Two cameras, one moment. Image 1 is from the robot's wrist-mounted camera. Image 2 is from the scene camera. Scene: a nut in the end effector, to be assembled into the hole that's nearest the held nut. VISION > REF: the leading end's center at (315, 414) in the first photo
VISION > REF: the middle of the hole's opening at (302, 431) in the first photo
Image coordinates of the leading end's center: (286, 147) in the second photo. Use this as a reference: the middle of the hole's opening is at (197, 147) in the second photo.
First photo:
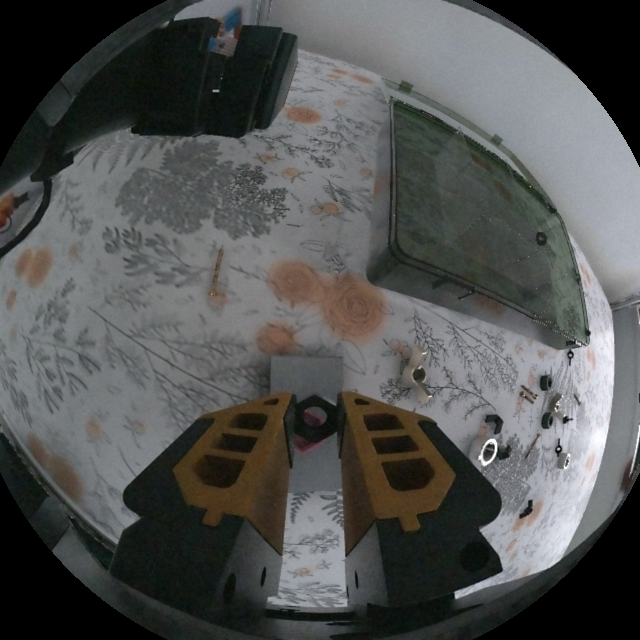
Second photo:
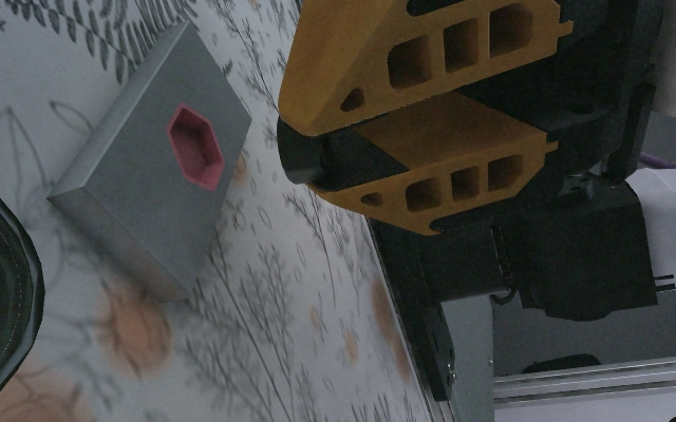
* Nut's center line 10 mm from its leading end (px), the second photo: (324, 142)
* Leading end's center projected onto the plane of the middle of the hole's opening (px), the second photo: (180, 179)
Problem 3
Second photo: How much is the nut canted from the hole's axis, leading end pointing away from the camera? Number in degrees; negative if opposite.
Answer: -9
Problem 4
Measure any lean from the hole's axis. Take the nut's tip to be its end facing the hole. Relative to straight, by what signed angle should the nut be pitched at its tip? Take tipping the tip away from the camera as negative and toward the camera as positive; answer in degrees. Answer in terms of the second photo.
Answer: -9°
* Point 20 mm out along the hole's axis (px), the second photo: (255, 129)
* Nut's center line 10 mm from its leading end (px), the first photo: (314, 419)
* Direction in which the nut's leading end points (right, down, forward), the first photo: [0.00, 0.17, 0.98]
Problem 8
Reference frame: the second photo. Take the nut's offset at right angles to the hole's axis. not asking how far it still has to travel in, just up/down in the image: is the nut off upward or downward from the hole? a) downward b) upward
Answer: a
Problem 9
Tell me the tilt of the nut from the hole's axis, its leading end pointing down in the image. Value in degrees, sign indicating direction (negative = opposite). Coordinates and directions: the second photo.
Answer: -9
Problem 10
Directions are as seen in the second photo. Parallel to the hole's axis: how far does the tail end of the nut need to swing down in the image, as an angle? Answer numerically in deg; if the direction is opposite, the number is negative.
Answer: -9
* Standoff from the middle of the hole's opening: 33 mm
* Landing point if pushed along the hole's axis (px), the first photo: (303, 404)
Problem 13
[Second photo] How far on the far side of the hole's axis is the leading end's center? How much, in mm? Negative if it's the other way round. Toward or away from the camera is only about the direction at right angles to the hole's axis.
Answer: -14
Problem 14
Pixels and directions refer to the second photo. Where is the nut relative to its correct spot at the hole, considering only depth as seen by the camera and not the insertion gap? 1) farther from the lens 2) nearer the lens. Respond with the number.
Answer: 2
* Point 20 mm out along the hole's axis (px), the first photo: (308, 440)
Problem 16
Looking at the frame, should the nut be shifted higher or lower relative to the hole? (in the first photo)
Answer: Lower
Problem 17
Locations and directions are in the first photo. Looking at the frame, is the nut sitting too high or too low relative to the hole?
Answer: Too high
